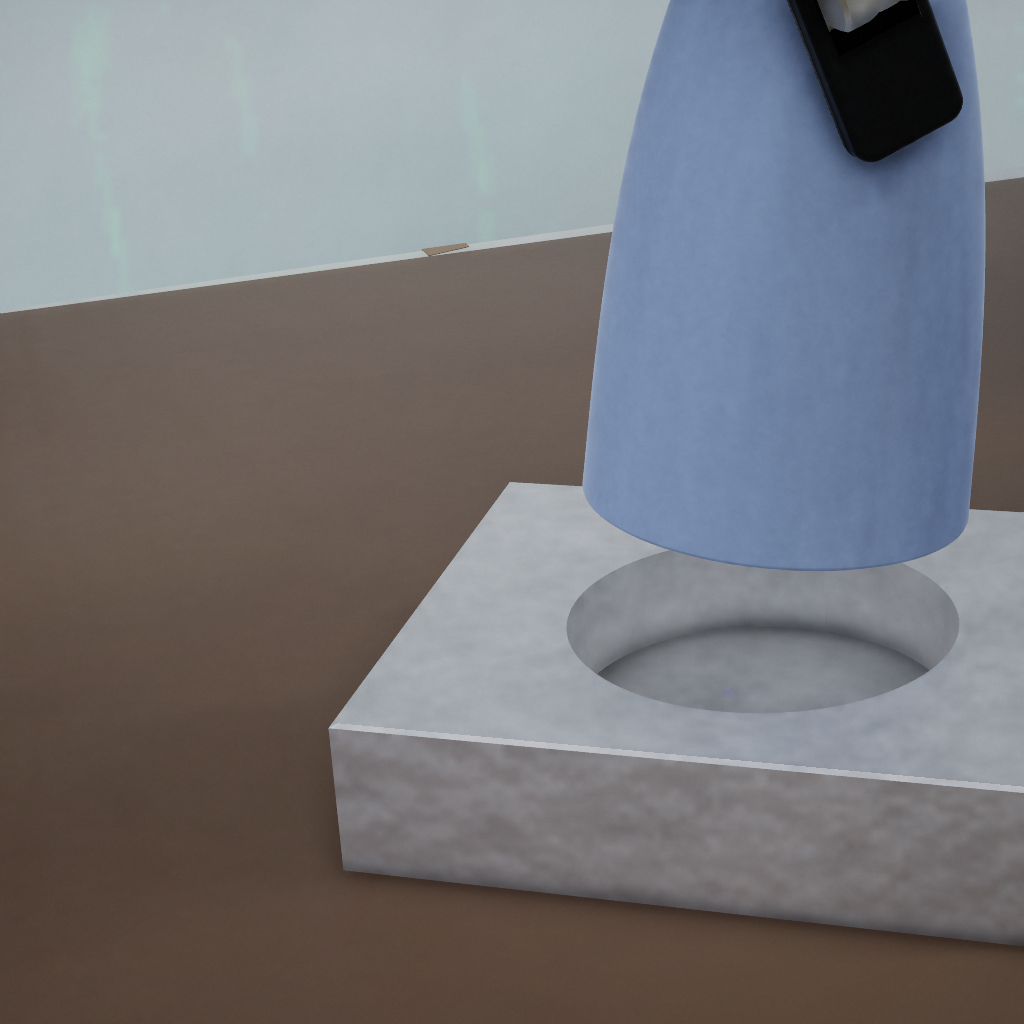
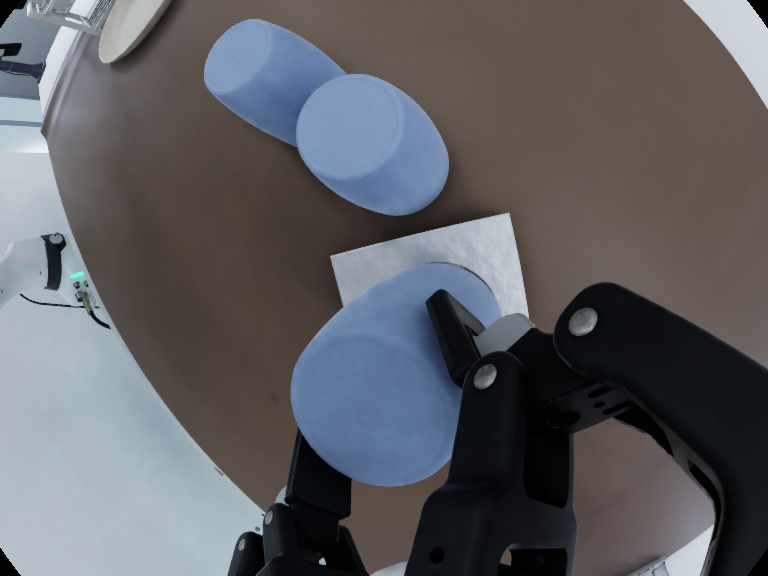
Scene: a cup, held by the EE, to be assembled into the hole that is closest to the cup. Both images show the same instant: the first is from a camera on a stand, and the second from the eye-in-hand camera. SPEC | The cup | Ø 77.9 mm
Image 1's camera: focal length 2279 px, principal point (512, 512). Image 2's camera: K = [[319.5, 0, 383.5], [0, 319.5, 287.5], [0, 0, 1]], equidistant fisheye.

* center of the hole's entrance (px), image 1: (761, 619)
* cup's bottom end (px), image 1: (773, 499)
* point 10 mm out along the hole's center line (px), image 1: (760, 576)
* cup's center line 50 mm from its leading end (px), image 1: (795, 259)
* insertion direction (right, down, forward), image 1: [0.06, 0.92, 0.40]
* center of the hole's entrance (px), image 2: (439, 322)
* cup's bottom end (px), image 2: (436, 330)
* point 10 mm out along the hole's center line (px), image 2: (438, 327)
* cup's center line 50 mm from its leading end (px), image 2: (414, 358)
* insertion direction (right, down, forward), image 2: [0.26, -0.19, 0.95]
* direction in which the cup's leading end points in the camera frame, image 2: [0.34, -0.11, 0.93]
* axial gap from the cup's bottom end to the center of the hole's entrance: 28 mm
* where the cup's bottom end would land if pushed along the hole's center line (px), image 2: (440, 317)
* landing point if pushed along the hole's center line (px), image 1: (775, 623)
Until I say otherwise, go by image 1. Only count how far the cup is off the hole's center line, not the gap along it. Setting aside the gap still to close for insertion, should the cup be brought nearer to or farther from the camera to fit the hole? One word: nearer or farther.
farther
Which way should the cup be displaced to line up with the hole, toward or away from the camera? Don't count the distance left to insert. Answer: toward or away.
away
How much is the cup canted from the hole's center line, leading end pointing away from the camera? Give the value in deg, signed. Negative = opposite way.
-3
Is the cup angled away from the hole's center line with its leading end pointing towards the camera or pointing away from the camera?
towards
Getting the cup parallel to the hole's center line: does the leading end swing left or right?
right
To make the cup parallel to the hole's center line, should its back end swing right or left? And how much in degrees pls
left, 6°
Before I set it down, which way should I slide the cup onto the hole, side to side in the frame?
Left
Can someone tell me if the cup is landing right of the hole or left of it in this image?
It's landing right of it.
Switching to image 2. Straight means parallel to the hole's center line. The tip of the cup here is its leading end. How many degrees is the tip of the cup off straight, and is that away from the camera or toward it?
2°, away from the camera
